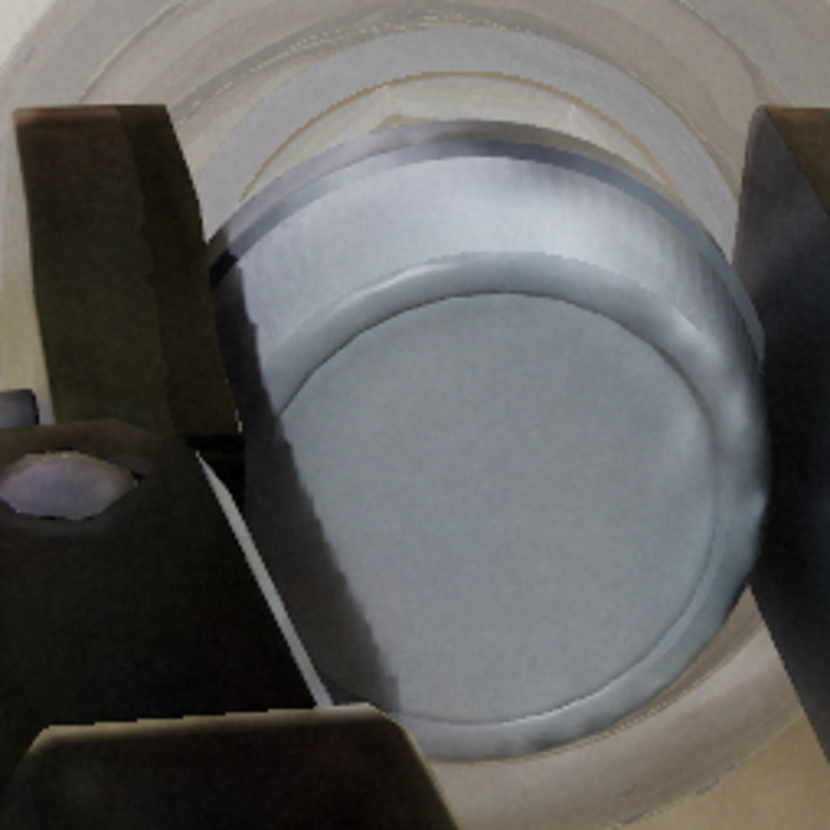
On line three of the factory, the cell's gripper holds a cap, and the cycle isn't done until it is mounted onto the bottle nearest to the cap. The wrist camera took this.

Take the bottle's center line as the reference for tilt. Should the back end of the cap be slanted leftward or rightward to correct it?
It should be slanted leftward.

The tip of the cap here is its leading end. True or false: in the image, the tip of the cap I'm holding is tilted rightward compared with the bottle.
False

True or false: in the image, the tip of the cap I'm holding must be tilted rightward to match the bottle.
True

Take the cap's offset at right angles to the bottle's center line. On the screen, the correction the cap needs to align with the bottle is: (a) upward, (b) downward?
(a) upward

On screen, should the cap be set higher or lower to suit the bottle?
higher

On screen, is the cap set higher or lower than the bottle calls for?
lower

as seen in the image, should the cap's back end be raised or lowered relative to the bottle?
it should be raised.
